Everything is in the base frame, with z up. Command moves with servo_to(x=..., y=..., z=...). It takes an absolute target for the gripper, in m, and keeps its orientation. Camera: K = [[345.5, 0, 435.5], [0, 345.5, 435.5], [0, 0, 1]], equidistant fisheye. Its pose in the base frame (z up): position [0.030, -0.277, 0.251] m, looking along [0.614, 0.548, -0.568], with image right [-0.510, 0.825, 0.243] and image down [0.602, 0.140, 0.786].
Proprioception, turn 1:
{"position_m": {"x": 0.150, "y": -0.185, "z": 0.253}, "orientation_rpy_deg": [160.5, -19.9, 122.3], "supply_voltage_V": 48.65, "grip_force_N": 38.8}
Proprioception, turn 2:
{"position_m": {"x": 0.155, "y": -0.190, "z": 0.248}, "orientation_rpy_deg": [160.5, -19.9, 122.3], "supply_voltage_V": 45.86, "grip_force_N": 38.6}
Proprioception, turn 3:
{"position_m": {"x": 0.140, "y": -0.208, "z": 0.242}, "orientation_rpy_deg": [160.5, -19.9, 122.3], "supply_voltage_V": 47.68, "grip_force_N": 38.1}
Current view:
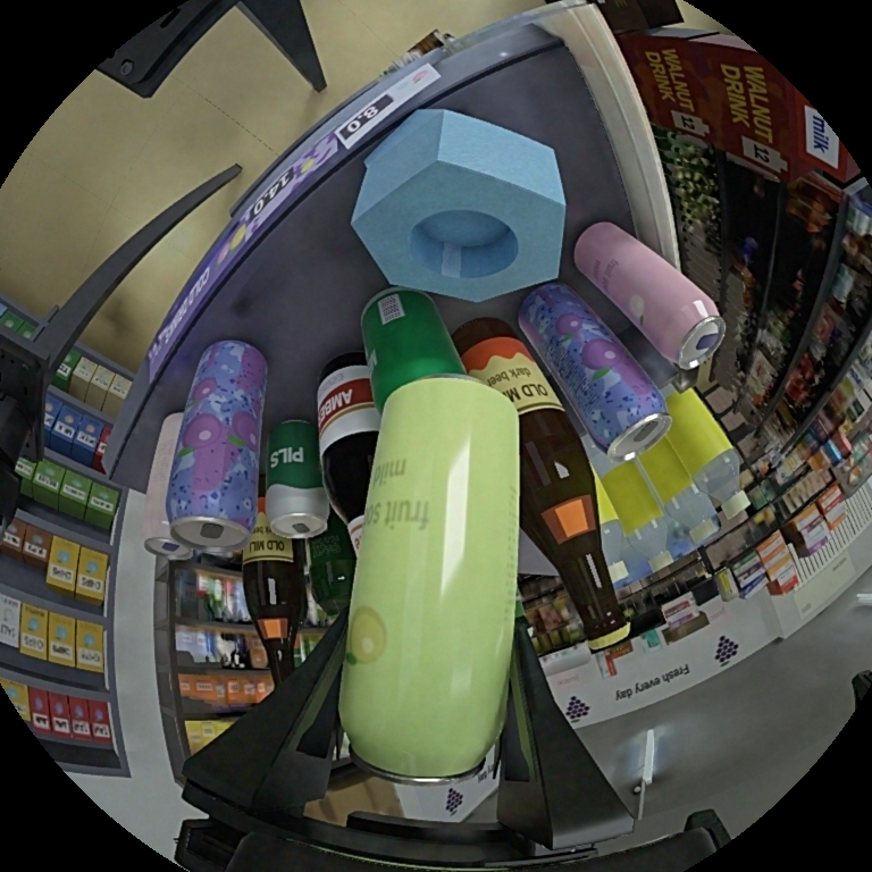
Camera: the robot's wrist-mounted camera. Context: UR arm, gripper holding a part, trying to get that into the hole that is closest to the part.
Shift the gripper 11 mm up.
servo_to(x=0.140, y=-0.208, z=0.253)
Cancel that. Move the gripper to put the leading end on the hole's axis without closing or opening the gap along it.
servo_to(x=0.140, y=-0.207, z=0.242)
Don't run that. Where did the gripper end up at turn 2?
{"x": 0.155, "y": -0.190, "z": 0.248}
